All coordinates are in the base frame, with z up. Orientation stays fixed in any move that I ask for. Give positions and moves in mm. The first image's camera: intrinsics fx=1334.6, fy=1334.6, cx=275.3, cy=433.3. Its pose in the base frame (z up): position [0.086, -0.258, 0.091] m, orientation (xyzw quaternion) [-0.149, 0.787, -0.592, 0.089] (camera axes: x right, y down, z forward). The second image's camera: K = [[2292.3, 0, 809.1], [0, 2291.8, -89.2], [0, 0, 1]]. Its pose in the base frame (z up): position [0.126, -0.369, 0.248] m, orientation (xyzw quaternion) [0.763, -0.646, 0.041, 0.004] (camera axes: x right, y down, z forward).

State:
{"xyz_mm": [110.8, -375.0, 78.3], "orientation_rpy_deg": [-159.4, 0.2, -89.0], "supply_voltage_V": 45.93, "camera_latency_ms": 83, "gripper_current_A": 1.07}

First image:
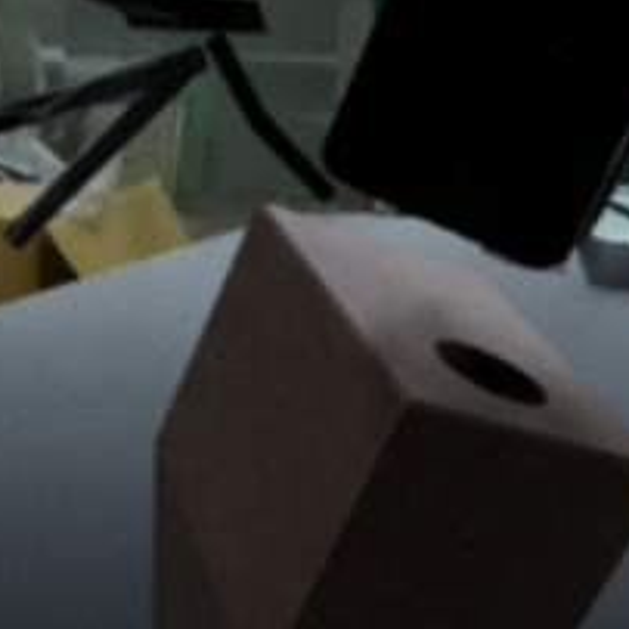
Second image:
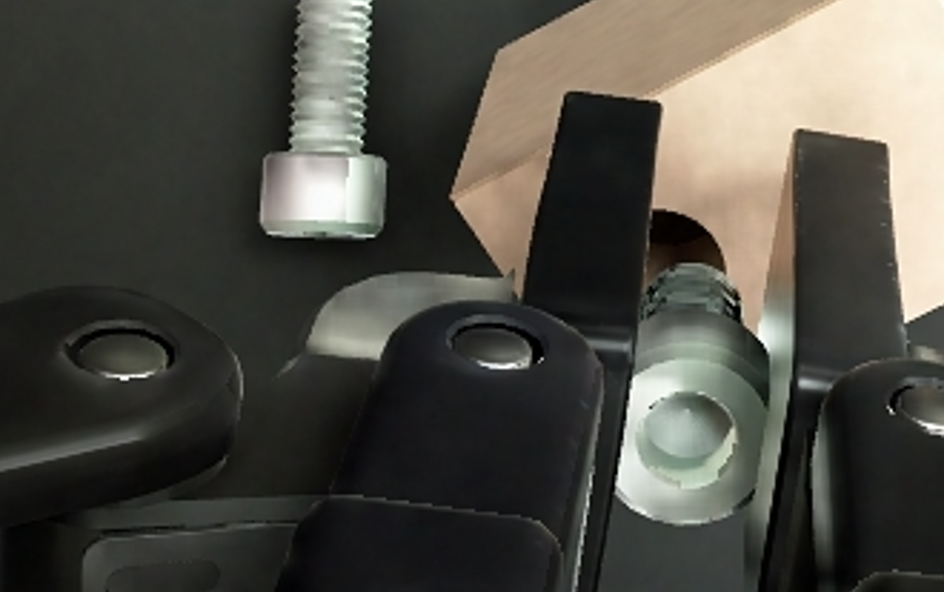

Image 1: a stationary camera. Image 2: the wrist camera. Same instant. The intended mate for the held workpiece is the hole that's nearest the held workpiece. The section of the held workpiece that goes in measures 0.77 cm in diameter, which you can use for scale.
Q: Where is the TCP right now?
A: [110.8, -375.0, 78.3]
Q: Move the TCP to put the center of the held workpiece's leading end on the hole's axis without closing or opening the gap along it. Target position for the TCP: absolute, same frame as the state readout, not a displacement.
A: [108.7, -372.1, 77.4]
